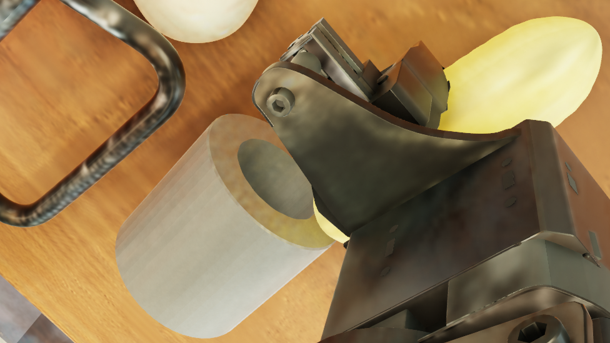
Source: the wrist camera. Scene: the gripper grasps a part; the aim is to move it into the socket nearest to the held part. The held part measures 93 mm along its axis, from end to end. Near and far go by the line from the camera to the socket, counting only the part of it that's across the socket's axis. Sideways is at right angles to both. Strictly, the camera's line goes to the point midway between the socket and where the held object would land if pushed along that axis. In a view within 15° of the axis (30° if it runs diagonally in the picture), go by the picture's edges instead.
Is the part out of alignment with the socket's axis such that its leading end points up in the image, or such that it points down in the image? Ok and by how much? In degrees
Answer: 5° up
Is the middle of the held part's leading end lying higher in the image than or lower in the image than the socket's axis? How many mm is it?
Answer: 20.4 mm lower
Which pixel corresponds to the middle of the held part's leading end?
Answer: (324, 224)
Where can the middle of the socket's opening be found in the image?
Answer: (279, 177)
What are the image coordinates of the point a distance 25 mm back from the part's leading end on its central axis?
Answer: (384, 181)
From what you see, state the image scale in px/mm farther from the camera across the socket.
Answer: 1.6
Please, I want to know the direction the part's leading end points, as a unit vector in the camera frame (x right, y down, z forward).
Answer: [-0.70, 0.54, 0.47]
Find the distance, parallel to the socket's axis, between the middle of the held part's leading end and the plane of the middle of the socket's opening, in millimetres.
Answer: 1.8 mm
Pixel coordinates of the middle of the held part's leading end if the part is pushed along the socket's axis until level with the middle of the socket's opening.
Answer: (320, 228)
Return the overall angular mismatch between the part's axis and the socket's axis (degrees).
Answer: 5
